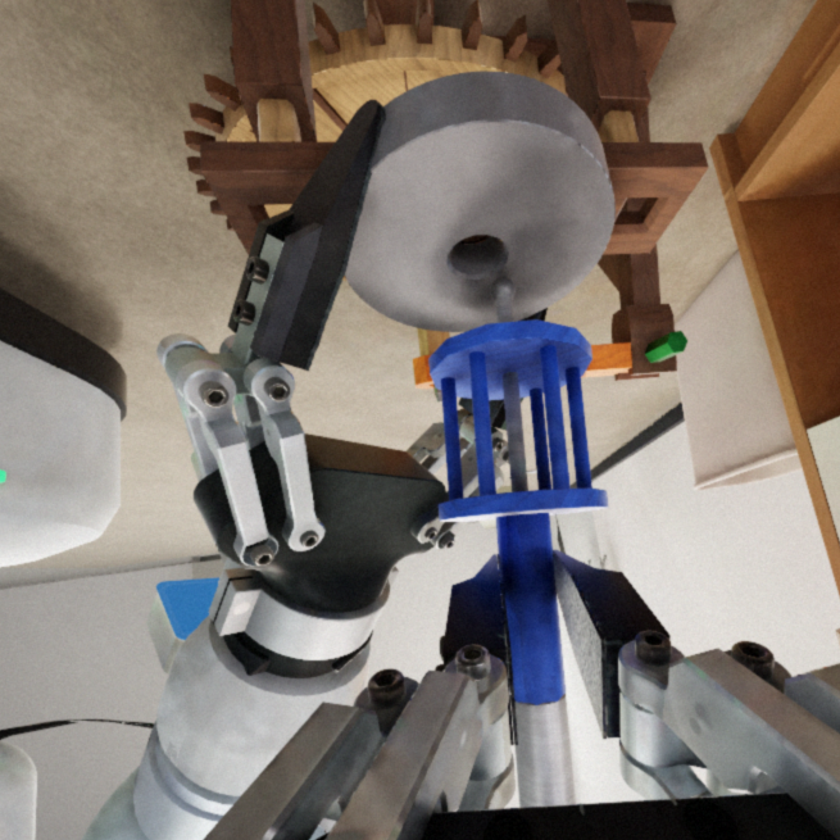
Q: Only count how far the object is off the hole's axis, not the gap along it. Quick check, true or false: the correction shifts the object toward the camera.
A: True

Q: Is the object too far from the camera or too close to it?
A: Too far from the camera, by 10.4 mm.

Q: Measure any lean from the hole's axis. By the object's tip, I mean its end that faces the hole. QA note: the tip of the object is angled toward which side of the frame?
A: Right

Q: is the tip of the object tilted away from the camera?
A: no

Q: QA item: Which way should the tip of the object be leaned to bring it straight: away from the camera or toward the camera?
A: The tip should be leaned 4° away from the camera.

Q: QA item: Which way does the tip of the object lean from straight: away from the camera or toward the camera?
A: The tip leans 4° toward the camera.

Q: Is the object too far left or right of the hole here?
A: right

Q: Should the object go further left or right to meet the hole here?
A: left

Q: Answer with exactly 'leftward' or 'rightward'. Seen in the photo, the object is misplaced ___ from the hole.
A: rightward
